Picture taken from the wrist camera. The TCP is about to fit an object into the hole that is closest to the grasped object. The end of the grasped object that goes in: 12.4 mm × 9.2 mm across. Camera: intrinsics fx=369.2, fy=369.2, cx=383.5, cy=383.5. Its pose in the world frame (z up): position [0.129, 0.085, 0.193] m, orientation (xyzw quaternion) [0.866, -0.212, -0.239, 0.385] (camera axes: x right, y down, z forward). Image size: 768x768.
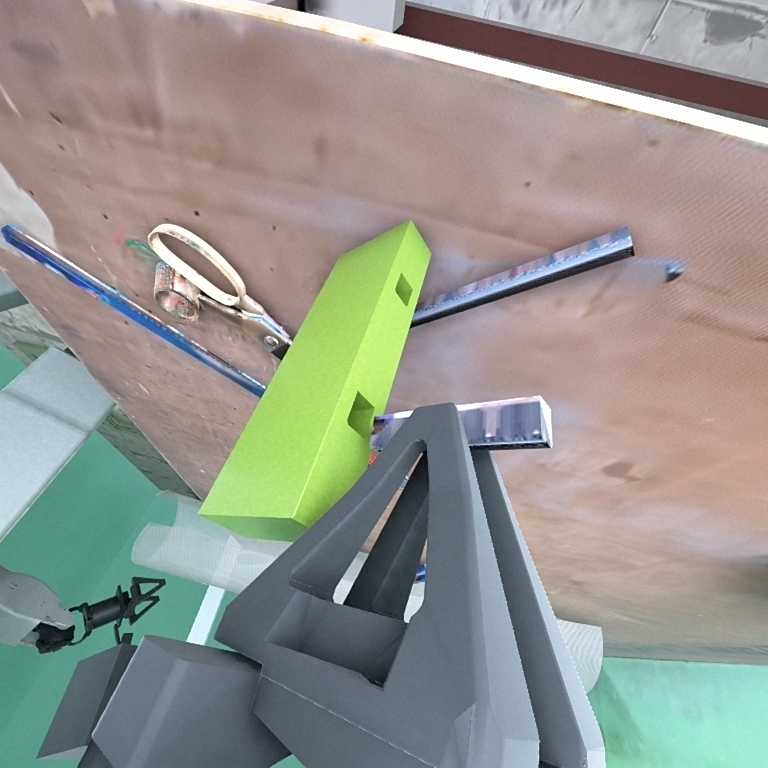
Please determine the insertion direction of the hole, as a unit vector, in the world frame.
[-1.00, 0.00, 0.00]

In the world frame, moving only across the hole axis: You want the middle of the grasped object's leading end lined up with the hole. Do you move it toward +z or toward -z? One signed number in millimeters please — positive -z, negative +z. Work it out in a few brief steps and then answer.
Move toward the bottom of the picture ≈ -8.6 mm, along [0.00, -0.63, 0.78]
Move further from the camera ≈ 0.7 mm, along [0.00, -0.78, -0.63]
z: -8.6 × 0.78 + 0.7 × -0.63 = -7.1 mm
Final answer: 7.1

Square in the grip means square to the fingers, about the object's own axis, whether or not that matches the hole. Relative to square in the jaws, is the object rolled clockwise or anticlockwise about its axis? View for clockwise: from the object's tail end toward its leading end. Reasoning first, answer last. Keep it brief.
Across its leading end, its midline runs from [377, 451] to [382, 420]
Square in the fingers, that would run from [375, 450] to [383, 422]
So it's rolled about 10° anticlockwise
Final answer: anticlockwise

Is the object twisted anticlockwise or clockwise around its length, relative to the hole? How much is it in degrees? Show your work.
Across its leading end, its midline runs from [377, 451] to [382, 420]
Matched to the hole, that would run from [375, 450] to [383, 422]
So it's rolled about 12° anticlockwise
Final answer: 12° anticlockwise

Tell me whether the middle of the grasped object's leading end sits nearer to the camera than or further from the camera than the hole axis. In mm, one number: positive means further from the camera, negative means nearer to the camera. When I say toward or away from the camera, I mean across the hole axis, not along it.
-0.7

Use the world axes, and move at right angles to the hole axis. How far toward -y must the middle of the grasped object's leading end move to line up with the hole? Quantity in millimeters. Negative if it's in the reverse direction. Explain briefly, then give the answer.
Move toward the bottom of the picture ≈ -8.6 mm, along [0.00, -0.63, 0.78]
Move further from the camera ≈ 0.7 mm, along [0.00, -0.78, -0.63]
y: -8.6 × -0.63 + 0.7 × -0.78 = 4.9 mm
Final answer: -4.9

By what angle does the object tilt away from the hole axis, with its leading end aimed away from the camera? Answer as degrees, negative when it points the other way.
1

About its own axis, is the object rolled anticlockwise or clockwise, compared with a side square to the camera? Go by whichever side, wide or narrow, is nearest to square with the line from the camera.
clockwise

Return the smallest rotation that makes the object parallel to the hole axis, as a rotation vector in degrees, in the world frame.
[0, 2, 0]

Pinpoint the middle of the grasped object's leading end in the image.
[379, 435]

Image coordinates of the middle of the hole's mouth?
[361, 414]

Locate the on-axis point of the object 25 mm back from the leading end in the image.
[440, 429]

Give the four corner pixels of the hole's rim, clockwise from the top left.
[357, 390], [374, 407], [364, 439], [345, 422]

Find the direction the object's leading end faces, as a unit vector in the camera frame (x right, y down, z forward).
[-0.78, 0.17, 0.60]

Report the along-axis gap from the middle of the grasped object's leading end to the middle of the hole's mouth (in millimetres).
7.6

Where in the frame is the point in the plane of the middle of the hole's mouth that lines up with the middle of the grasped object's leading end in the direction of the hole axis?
[363, 438]

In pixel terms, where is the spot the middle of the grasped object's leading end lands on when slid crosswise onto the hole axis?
[377, 412]
